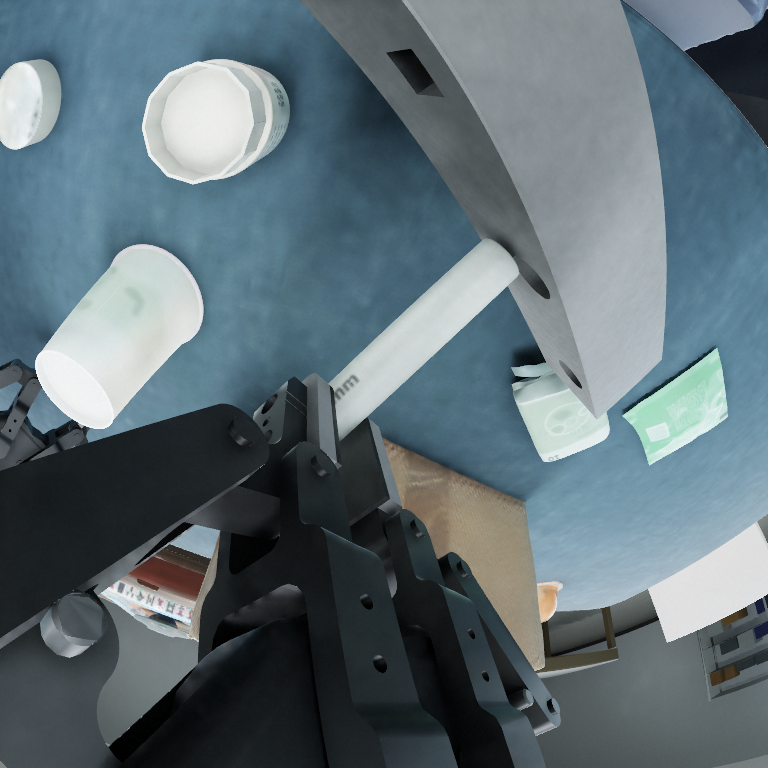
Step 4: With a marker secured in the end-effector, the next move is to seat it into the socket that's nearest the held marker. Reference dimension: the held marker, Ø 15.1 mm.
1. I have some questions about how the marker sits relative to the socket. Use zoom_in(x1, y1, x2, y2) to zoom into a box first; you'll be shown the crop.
zoom_in(350, 120, 640, 410)
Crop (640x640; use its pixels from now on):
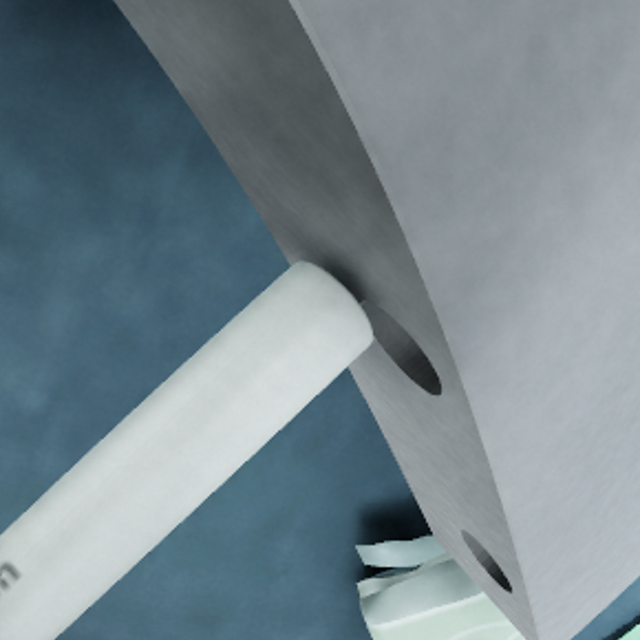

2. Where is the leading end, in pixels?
[335, 301]

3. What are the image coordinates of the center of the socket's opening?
[400, 348]

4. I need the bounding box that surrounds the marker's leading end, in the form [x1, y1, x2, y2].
[295, 259, 375, 343]

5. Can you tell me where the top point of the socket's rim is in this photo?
[361, 301]

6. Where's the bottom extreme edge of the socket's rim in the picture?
[439, 395]

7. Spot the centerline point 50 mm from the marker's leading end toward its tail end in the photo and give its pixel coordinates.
[69, 548]

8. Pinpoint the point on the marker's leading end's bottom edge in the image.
[372, 342]

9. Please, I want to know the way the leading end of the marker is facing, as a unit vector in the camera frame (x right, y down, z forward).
[0.73, -0.68, -0.11]

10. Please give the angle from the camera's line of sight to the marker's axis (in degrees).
70°

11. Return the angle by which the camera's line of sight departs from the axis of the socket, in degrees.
76°

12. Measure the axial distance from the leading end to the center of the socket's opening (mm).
2.9 mm

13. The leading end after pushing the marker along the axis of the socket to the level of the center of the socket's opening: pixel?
[350, 288]

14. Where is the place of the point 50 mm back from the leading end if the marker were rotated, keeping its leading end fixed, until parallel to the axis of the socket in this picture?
[64, 534]

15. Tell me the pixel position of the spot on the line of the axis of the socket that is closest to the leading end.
[385, 361]

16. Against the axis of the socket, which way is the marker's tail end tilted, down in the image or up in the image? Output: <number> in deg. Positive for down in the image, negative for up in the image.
2

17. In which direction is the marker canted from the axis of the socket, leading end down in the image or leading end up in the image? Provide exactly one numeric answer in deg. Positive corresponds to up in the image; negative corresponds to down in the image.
2

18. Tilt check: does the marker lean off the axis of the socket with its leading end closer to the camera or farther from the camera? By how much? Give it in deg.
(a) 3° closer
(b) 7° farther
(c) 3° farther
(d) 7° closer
b

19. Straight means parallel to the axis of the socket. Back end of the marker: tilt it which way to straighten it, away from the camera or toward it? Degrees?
Away from the camera, 7°

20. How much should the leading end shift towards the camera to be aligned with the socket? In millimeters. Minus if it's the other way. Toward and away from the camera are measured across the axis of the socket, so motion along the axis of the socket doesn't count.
-0.1
